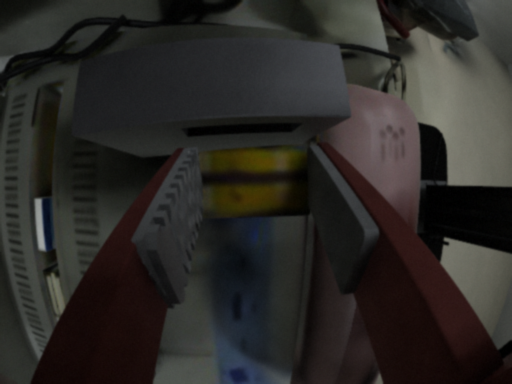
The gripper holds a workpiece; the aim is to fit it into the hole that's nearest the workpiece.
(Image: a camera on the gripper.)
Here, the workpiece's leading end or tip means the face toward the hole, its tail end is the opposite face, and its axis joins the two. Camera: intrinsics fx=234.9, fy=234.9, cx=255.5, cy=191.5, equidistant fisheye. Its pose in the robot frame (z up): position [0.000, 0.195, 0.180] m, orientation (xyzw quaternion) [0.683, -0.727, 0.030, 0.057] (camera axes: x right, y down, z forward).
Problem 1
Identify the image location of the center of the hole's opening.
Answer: (241, 129)
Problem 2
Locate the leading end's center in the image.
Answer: (252, 148)
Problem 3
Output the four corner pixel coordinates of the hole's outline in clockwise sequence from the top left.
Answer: (180, 127), (303, 123), (291, 132), (187, 136)
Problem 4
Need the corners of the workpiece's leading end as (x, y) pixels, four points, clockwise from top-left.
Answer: (197, 151), (307, 143), (301, 146), (205, 153)
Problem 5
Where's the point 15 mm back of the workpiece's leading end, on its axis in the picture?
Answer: (255, 193)
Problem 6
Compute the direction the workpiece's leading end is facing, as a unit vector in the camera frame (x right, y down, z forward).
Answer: [-0.07, -0.99, -0.09]
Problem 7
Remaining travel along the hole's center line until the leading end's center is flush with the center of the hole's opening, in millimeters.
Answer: 6.8 mm
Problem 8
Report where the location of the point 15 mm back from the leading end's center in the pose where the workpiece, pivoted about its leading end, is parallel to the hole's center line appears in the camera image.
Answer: (255, 193)
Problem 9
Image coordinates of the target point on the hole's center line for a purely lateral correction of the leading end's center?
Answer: (242, 148)
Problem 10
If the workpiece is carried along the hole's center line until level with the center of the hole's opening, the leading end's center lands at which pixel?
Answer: (251, 128)
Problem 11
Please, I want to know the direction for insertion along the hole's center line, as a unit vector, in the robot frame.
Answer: [1.00, 0.00, 0.00]
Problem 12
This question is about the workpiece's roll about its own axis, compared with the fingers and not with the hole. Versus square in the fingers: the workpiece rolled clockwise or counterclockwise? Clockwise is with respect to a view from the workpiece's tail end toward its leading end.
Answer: Counterclockwise
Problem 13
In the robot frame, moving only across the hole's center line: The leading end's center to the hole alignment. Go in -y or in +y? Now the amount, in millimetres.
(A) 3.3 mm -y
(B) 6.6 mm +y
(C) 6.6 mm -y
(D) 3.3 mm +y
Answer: D
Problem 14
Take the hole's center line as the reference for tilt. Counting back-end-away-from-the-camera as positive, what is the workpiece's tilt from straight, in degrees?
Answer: 2.7 degrees
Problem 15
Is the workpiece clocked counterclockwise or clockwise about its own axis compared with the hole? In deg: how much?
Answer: 8.8° counterclockwise
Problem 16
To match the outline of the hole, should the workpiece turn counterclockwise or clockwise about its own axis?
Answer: Clockwise
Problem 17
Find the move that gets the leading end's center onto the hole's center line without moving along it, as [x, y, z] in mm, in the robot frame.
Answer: [0.0, 3.3, -0.4]
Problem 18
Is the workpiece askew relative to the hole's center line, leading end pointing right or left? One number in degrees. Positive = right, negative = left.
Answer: -0.5
